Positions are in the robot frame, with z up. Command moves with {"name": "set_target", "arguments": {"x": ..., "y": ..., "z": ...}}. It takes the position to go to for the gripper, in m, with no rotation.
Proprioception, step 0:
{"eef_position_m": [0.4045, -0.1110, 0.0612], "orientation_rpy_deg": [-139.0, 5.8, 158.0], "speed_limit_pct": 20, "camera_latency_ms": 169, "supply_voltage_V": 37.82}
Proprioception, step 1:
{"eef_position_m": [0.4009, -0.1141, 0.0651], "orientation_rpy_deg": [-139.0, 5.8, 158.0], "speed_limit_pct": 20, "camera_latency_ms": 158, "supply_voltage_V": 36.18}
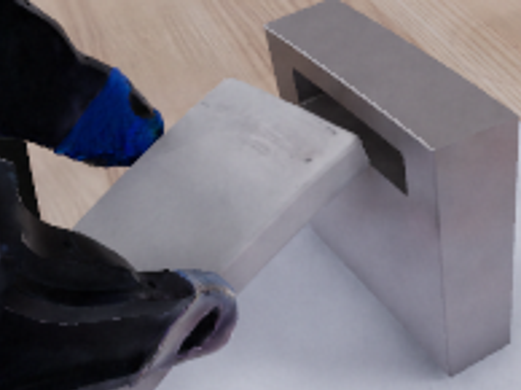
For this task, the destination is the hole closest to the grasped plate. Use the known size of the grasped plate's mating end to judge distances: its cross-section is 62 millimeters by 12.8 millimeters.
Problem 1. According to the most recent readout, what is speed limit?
20%
